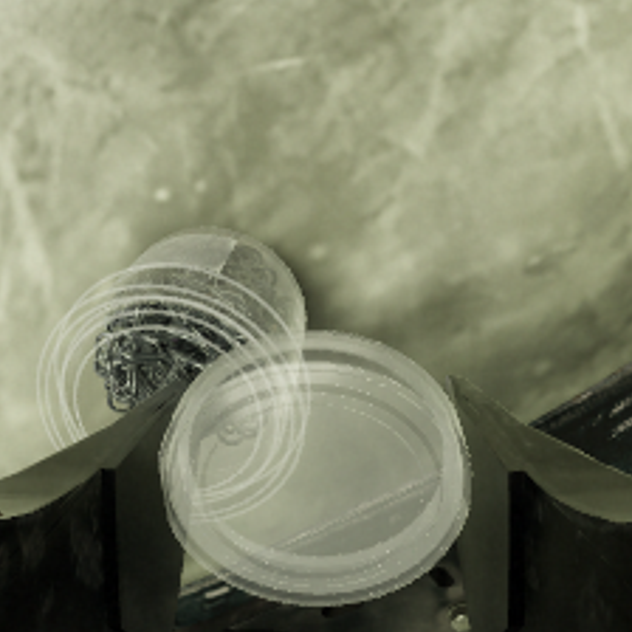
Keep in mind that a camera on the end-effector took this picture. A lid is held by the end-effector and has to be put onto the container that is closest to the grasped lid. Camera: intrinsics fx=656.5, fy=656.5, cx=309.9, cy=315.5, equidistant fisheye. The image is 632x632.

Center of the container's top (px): (164, 417)
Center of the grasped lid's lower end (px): (315, 463)
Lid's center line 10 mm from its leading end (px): (313, 495)
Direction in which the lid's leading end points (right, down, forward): [0.05, -0.39, 0.92]
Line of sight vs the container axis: 36°
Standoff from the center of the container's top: 7.0 mm
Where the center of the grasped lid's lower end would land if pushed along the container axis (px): (317, 443)

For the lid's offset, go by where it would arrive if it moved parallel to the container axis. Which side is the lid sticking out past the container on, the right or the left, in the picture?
right

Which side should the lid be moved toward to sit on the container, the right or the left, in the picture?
left

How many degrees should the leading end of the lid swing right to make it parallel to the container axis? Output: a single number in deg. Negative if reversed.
0

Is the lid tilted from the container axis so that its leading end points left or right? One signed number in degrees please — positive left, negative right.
0
